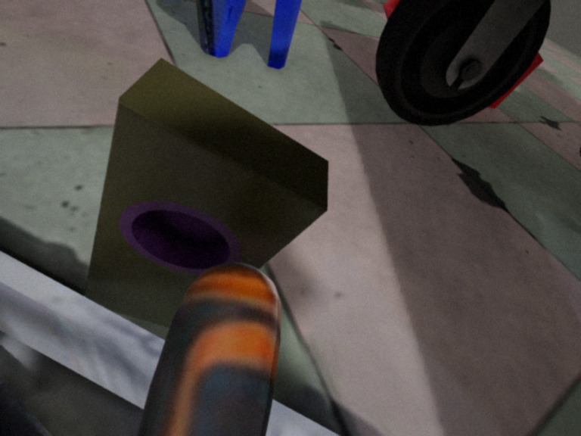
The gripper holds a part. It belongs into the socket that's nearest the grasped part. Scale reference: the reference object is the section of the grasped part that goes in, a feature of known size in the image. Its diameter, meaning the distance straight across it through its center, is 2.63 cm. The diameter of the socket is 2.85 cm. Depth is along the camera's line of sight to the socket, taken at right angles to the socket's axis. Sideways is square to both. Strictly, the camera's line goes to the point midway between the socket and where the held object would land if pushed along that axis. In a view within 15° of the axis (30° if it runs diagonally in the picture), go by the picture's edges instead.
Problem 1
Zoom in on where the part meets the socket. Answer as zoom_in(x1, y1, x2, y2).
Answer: zoom_in(90, 116, 410, 436)
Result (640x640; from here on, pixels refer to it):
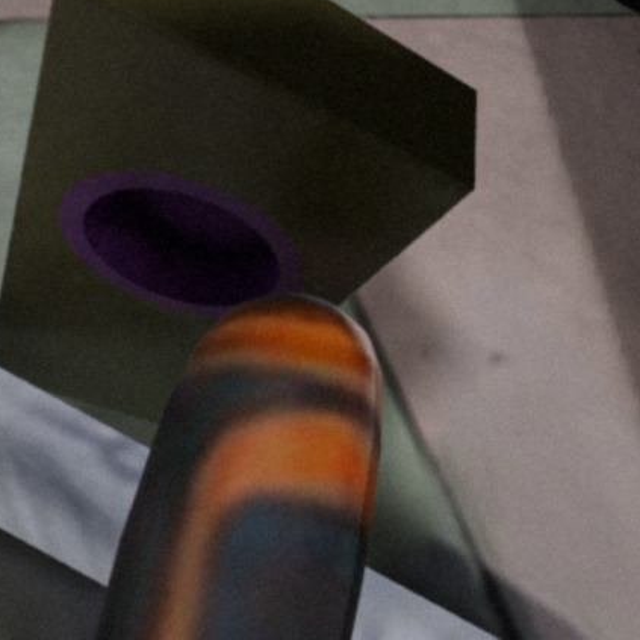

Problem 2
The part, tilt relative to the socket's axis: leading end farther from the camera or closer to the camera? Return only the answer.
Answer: closer

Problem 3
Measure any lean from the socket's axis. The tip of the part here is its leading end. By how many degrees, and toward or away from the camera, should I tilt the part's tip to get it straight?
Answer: 4 degrees, away from the camera.

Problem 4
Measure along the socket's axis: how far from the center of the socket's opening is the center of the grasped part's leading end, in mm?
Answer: 4.4 mm

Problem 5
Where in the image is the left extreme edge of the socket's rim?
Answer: [82, 225]

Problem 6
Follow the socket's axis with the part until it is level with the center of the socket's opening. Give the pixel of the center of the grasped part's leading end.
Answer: [309, 284]

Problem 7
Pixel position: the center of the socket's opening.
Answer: [183, 254]

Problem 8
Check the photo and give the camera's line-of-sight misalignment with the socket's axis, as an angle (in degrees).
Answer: 59°

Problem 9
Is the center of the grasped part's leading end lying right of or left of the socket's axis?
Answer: right

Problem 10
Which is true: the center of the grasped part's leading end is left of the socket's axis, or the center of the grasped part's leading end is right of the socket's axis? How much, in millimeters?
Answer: right, 19.0 mm

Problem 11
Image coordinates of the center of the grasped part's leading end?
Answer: [303, 309]

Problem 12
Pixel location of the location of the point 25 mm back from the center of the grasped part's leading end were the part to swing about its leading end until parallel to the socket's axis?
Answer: [258, 491]

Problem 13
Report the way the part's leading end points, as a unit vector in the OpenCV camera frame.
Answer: [0.10, -0.79, 0.61]

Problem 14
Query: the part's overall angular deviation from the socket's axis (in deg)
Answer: 4°
